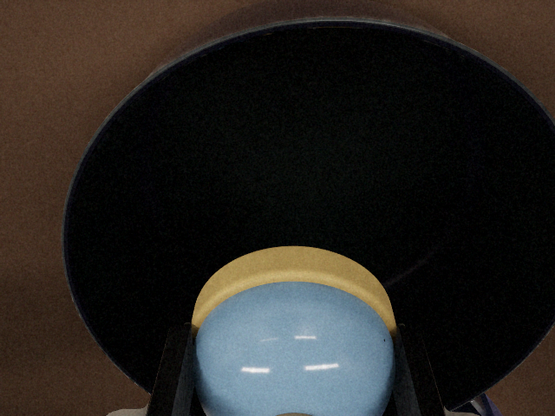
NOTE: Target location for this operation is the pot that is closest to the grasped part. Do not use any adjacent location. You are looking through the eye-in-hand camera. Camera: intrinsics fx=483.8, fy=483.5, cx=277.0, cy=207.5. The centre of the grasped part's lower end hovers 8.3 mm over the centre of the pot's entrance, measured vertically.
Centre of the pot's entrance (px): (320, 285)
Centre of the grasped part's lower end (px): (292, 323)
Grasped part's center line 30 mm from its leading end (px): (293, 403)
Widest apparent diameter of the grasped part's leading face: 198 px
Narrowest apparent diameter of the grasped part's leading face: 141 px
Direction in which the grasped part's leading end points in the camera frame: [0.02, -0.54, 0.84]
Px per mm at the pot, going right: 3.0
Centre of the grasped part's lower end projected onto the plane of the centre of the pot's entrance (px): (292, 305)
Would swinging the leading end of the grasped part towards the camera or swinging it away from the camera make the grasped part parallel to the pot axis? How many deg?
Away, 2.1 degrees
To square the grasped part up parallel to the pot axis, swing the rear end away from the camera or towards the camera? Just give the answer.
Towards
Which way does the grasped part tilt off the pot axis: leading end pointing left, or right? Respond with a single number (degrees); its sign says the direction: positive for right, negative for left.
0.7
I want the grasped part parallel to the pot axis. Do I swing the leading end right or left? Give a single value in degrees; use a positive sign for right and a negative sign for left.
-0.7
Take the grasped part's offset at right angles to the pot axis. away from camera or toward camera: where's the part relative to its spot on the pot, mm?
away from camera, 8 mm
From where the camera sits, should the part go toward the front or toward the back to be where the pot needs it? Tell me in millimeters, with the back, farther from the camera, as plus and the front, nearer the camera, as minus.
-8 mm
